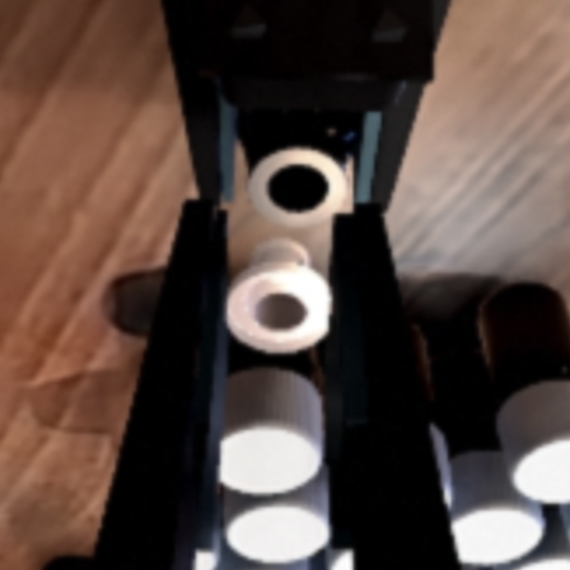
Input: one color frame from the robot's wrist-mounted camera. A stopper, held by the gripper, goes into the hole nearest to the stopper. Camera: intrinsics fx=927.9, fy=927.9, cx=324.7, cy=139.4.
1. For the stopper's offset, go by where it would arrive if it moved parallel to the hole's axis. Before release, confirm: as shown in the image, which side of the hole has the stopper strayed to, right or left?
Left
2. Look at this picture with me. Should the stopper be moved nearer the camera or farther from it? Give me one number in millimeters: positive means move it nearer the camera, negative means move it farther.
-2.5 mm
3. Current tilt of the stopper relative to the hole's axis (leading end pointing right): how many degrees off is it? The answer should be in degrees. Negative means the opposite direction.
0
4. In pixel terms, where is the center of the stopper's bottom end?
(280, 261)
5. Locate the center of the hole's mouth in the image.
(297, 188)
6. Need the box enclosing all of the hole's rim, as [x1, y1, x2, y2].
[268, 165, 327, 211]
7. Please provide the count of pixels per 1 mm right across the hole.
5.4
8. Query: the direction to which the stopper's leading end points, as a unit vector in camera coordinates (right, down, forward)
[-0.03, -0.53, 0.85]
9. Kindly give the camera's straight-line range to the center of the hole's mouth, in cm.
17.3 cm
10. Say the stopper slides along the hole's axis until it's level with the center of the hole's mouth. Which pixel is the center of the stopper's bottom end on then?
(281, 178)
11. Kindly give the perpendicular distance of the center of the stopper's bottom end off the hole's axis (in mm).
3.9 mm
